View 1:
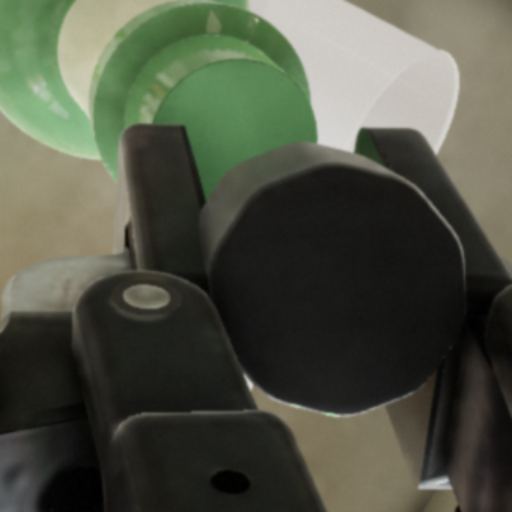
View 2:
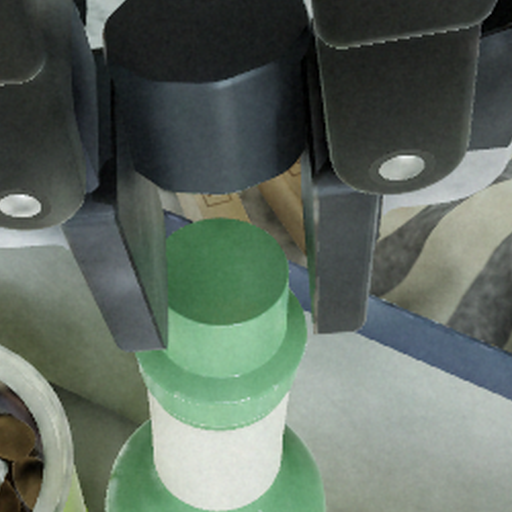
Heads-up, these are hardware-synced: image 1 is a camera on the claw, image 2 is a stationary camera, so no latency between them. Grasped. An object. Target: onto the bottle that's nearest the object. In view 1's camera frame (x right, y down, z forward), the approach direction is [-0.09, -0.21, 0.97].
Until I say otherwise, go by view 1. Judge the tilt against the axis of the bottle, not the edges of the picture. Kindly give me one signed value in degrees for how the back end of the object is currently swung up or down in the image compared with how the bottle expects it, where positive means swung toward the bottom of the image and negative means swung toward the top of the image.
-6°

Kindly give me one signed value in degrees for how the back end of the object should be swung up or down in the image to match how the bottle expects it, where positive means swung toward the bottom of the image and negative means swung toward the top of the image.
+6°

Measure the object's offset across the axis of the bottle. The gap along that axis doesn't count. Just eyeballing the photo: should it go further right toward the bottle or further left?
It should go further right.

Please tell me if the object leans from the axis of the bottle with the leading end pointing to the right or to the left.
Right

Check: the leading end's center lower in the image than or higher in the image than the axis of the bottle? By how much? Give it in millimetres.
3.4 mm lower
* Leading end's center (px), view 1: [305, 257]
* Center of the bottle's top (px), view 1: [233, 143]
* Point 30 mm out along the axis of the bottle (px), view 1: [312, 221]
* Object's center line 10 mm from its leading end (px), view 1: [326, 281]
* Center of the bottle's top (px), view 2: [220, 269]
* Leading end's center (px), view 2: [218, 132]
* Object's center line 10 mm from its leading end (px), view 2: [207, 60]
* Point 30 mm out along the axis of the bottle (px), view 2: [222, 116]
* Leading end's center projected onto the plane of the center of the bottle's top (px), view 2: [216, 288]
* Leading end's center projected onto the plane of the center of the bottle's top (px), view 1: [226, 172]

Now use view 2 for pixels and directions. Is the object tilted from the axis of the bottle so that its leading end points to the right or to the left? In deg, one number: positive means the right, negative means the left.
7

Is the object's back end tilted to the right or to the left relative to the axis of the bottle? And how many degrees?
7° left
